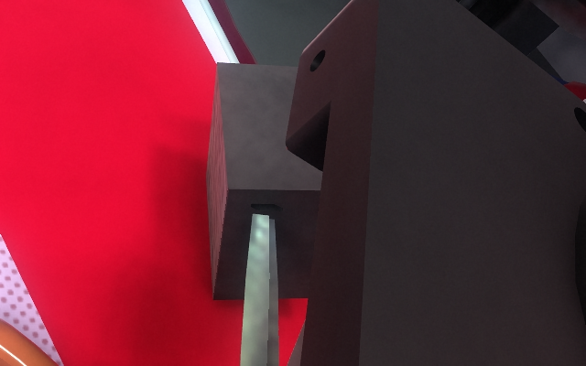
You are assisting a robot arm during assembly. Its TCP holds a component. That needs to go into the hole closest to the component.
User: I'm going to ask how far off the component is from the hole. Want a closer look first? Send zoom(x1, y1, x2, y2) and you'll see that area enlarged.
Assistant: zoom(190, 180, 320, 310)
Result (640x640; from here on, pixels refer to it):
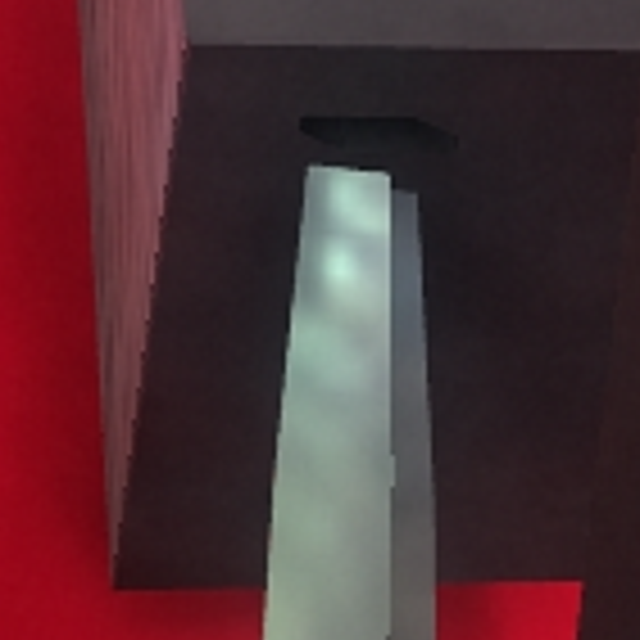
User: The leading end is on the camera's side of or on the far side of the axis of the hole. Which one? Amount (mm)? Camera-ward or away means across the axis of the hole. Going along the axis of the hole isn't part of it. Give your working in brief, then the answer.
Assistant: Leading end at (361, 181), hole at (379, 134)
Gap along the axis ≈ 5.0 mm
Pushed straight in, it lands at (353, 120)
Its miss has a component of 17.5 px towards the camera
Scale that way ≈ 10.57 px/mm
Offset = 17.5 / 10.57 = 1.7 mm
Final answer: camera's side, 1.7 mm
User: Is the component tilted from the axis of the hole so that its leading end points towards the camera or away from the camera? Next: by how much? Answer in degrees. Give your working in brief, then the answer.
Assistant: Leading end at (361, 181)
30 mm back along its center line: (351, 562)
If it were straight, that would be at (417, 599)
The difference has a component of 39.5 px towards the camera
At about 10.22 px/mm, that's 39.5 / 10.22 = 3.9 mm
Its tail end leans asin(3.9 / 30) = 7° that way, so its leading end points away from the camera
Final answer: away, 7 degrees
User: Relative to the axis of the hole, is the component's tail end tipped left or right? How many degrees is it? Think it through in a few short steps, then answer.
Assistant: Leading end at (361, 181)
30 mm back along its center line: (351, 562)
If it were straight, that would be at (417, 599)
The difference has a component of 60.0 px left
At about 18.67 px/mm, that's 60.0 / 18.67 = 3.2 mm
Its tail end leans asin(3.2 / 30) = 6° that way, so its leading end points right
Final answer: left, 6 degrees
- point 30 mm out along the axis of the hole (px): (436, 535)
